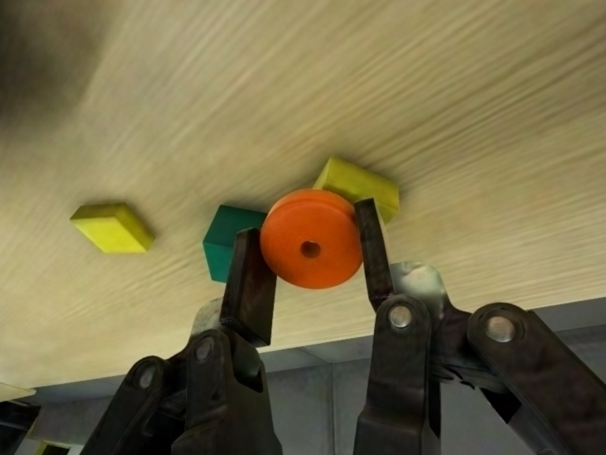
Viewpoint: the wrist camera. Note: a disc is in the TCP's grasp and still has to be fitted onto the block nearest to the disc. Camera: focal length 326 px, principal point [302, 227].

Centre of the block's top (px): [344, 222]
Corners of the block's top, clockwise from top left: [326, 181], [400, 212], [359, 254], [296, 230]
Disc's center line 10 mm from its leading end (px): [311, 248]
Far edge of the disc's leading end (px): [309, 273]
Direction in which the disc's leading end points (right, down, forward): [0.14, -0.50, 0.86]
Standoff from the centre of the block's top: 12.4 mm
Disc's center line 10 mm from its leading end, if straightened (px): [310, 255]
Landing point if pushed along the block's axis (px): [319, 210]
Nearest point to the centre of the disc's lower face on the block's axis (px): [342, 246]
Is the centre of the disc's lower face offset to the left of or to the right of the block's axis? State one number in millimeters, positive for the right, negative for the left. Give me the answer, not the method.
-10.9
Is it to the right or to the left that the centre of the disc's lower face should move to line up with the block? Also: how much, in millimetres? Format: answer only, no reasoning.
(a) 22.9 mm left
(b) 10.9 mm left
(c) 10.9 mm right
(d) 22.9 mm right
c
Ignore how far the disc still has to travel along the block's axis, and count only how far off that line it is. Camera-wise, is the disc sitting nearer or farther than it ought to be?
nearer
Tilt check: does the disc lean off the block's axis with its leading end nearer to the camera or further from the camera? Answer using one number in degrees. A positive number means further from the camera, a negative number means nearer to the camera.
19
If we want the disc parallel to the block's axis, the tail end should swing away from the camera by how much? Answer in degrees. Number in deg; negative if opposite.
19
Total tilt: 19°
